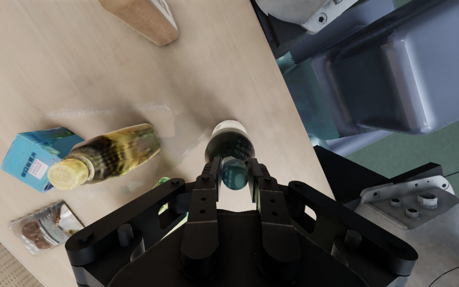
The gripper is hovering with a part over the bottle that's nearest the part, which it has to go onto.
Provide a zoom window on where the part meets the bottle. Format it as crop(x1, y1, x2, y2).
crop(170, 100, 270, 200)
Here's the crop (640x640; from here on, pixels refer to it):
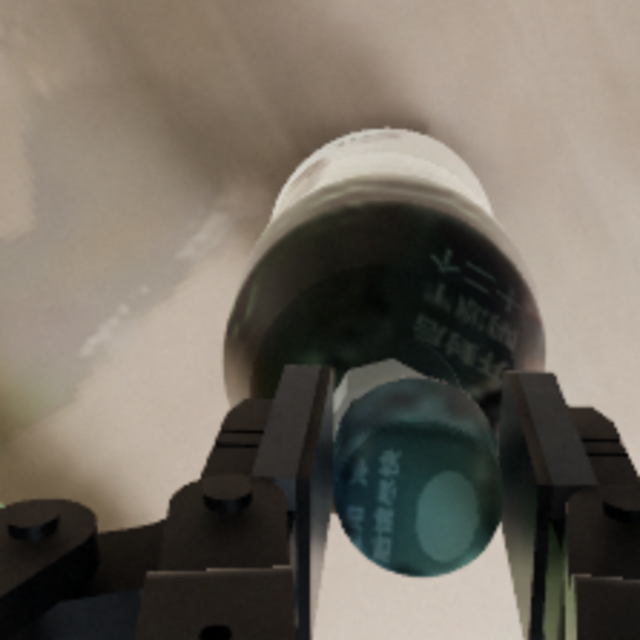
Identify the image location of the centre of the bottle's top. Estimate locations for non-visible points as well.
(385, 440)
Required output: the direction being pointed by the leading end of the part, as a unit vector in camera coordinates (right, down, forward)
[0.00, -0.30, 0.95]
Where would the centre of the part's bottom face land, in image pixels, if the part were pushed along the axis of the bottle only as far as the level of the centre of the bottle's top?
(412, 418)
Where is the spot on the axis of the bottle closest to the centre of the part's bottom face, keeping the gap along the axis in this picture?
(386, 476)
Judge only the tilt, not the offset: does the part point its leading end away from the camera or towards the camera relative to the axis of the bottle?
towards
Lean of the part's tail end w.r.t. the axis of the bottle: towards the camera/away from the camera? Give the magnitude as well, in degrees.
away, 4.2°
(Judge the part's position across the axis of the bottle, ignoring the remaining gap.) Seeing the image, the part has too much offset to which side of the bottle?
The right
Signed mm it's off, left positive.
-4.5 mm
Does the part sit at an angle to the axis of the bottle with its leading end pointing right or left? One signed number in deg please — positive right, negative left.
0.5
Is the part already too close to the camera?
Yes
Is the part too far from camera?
No
